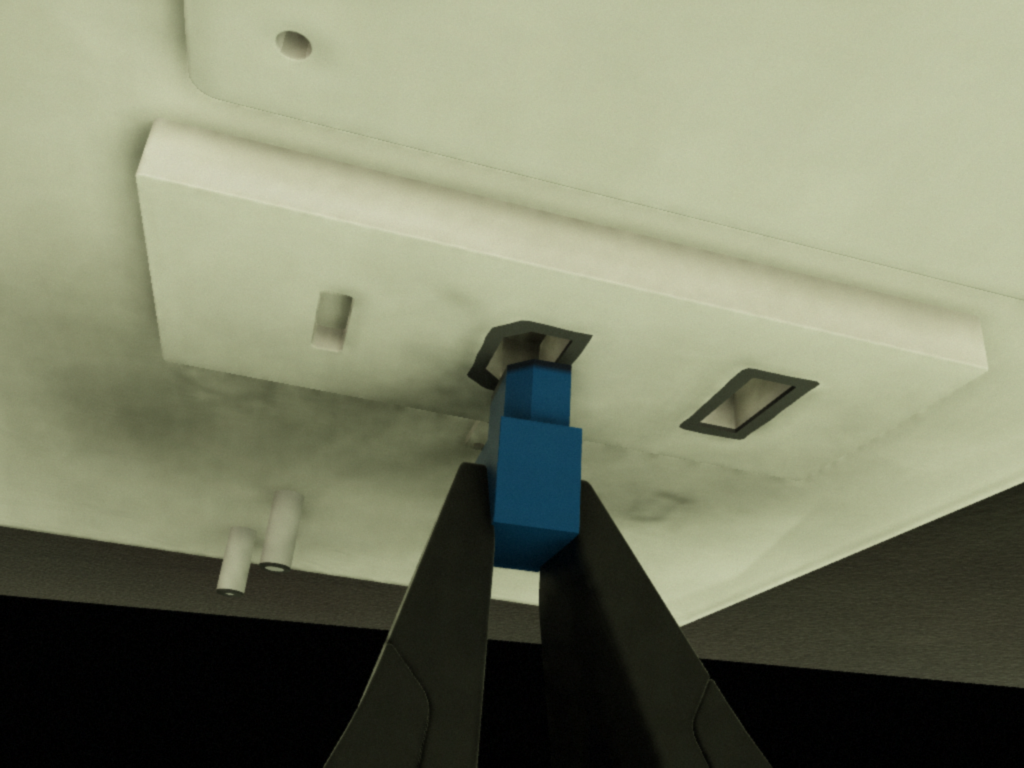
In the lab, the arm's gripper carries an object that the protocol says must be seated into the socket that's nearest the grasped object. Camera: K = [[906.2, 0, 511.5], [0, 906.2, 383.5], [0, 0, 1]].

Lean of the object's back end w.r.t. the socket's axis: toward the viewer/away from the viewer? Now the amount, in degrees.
0 degrees
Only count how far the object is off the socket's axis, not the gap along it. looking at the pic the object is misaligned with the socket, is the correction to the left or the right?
to the left
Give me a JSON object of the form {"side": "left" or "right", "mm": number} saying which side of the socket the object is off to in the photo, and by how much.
{"side": "right", "mm": 0.9}
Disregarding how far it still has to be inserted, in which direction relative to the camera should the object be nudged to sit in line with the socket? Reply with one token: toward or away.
toward
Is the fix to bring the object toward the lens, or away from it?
Toward the lens, 1.9 mm.
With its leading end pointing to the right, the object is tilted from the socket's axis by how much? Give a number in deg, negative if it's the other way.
-1
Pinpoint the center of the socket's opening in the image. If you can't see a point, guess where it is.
(523, 361)
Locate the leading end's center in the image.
(527, 386)
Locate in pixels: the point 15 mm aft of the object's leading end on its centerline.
(521, 478)
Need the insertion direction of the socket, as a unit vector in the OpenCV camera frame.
[0.08, -0.89, 0.45]
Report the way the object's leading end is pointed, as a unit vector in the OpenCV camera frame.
[0.06, -0.89, 0.45]
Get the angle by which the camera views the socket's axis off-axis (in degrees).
62 degrees
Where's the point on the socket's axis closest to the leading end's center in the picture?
(522, 379)
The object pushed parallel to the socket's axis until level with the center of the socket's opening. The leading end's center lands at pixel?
(528, 367)
